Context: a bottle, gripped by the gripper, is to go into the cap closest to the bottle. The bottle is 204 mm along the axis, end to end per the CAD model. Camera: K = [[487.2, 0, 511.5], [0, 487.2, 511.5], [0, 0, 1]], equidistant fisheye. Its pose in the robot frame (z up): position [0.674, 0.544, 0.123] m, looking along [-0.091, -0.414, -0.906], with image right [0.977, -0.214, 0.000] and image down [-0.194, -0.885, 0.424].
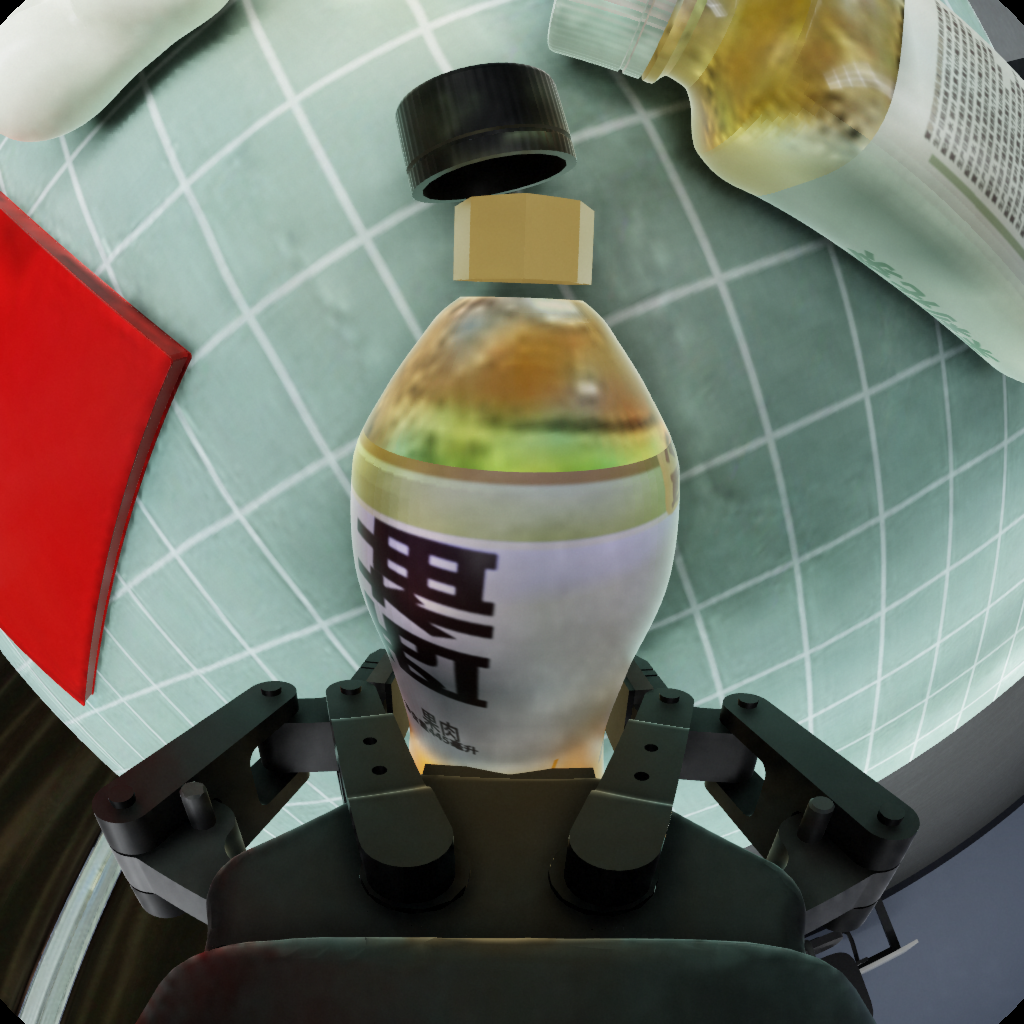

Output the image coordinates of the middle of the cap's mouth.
(494, 178)
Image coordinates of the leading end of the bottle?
(524, 206)
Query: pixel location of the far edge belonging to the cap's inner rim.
(499, 192)
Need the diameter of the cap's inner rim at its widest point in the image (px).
146
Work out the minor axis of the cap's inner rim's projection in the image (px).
35
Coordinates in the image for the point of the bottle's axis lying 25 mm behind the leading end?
(520, 336)
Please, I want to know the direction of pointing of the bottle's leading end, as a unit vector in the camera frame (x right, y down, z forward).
[0.03, -0.90, -0.43]
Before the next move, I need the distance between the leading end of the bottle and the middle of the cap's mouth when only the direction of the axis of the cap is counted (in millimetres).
6.9
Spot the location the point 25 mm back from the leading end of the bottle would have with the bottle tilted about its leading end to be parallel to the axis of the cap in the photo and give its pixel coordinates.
(553, 333)
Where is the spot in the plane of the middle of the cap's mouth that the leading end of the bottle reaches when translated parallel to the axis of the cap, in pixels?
(516, 173)
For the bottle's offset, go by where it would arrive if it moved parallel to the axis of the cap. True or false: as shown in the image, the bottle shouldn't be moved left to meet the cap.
False
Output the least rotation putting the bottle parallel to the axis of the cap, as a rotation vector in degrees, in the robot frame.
[-1, 0, 14]
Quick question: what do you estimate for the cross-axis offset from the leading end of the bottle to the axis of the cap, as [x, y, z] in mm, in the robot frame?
[-4.1, 0.0, -0.2]
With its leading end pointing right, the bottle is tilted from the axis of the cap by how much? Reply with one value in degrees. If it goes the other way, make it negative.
14
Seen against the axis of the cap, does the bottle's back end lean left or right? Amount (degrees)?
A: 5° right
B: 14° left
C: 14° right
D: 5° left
B
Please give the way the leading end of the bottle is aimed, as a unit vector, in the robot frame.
[0.24, 0.97, 0.00]
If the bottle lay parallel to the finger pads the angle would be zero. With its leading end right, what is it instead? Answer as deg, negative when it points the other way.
0
